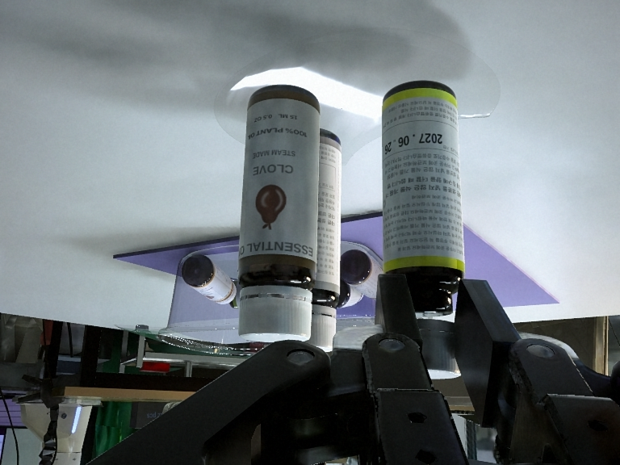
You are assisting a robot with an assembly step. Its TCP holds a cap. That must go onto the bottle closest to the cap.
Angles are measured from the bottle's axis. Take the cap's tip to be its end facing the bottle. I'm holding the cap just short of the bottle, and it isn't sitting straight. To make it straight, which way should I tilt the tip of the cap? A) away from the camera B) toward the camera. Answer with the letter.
B

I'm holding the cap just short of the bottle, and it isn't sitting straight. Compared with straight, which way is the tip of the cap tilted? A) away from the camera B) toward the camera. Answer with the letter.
A
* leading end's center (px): (423, 325)
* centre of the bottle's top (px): (424, 312)
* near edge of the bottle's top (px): (424, 308)
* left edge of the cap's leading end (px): (385, 325)
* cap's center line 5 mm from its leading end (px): (423, 343)
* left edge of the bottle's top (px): (396, 312)
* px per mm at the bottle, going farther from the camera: 0.6
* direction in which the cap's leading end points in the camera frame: [0.06, -0.94, 0.33]
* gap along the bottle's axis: 3.8 mm
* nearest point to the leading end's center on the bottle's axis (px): (425, 325)
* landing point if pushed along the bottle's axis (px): (422, 312)
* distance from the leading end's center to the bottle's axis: 0.6 mm
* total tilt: 3 degrees
